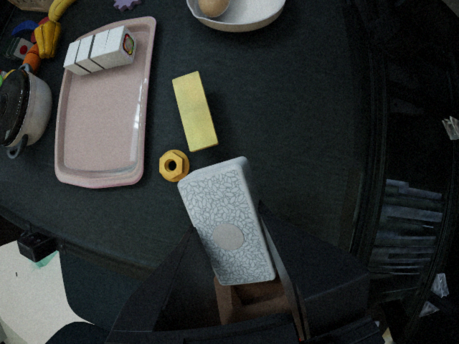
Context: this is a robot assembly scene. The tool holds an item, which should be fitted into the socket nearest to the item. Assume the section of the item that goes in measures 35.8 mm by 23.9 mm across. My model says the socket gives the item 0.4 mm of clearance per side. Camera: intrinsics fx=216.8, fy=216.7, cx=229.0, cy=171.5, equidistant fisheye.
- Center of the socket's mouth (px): [256, 288]
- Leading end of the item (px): [250, 272]
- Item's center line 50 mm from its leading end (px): [224, 204]
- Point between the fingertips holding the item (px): [231, 217]
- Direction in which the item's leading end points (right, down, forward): [0.32, 0.93, 0.18]
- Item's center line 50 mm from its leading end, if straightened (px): [227, 214]
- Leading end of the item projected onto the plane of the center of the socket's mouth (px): [255, 286]
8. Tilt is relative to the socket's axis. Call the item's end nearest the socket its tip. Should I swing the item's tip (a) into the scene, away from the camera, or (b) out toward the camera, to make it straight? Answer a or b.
a
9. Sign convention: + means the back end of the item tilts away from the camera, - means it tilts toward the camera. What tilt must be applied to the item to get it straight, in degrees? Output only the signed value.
-13.9
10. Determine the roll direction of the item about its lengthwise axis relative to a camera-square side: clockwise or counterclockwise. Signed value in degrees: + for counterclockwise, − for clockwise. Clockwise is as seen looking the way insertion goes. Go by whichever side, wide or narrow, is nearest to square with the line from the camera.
-21.1
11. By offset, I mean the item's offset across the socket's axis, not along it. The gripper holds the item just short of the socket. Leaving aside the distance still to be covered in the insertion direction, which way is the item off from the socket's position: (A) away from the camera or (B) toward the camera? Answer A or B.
A
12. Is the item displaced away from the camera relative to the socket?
Yes
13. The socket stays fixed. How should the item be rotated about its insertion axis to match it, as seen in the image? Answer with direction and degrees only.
counterclockwise 11.7 degrees
